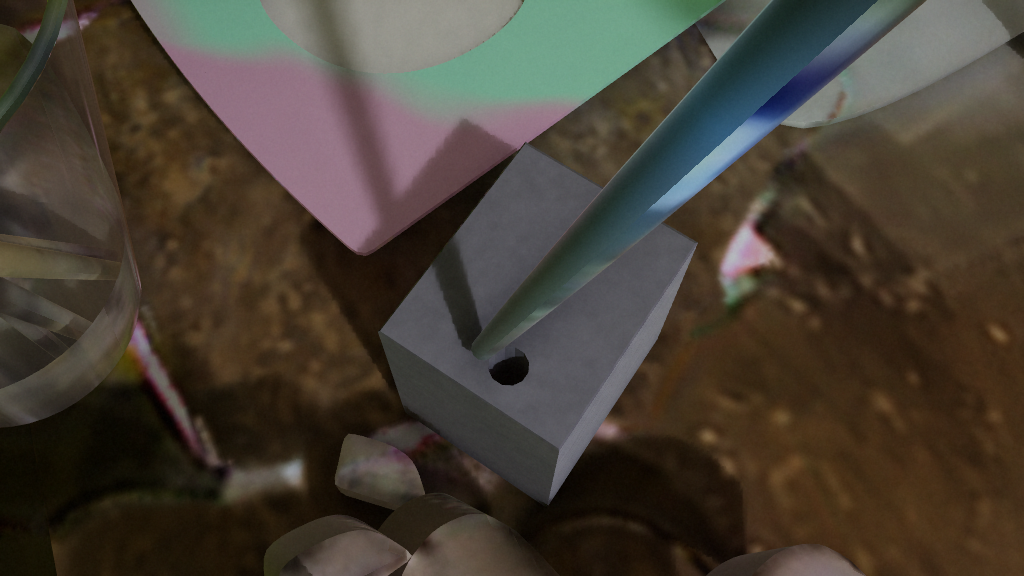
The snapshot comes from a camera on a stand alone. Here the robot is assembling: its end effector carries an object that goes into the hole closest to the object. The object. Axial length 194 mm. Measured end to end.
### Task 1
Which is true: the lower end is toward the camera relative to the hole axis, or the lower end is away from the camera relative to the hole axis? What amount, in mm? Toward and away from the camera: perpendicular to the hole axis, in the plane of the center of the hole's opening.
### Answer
Away, 1.6 mm

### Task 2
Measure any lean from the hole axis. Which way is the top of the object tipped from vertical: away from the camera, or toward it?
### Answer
toward

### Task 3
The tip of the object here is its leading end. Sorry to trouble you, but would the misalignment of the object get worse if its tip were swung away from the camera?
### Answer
Yes

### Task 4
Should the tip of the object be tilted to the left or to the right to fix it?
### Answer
The tip should be tilted to the right.

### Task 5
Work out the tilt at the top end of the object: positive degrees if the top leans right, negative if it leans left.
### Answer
+17°

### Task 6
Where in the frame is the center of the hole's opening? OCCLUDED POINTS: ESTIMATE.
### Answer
(508, 366)

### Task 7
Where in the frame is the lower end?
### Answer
(482, 348)

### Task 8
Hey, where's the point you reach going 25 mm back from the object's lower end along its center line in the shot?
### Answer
(535, 299)

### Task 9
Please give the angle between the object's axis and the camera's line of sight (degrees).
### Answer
21°

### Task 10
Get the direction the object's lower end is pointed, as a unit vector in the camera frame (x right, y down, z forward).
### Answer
[-0.29, 0.30, 0.91]

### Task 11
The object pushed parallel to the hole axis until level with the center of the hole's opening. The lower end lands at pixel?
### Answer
(483, 356)

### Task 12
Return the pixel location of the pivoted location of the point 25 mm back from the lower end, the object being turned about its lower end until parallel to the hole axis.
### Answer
(478, 282)
